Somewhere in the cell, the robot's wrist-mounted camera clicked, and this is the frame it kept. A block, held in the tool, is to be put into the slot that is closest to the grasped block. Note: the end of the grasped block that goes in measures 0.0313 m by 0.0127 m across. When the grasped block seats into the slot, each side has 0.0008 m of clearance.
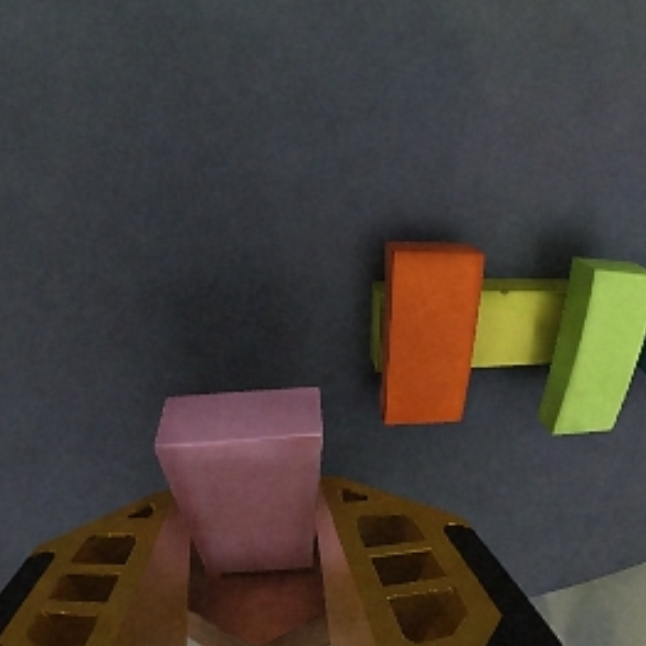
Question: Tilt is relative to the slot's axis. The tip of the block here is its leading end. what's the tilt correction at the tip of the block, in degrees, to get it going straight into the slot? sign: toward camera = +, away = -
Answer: +11.0°
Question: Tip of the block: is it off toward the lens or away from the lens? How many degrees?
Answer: Away from the lens, 11.0°
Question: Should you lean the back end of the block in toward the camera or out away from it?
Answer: away
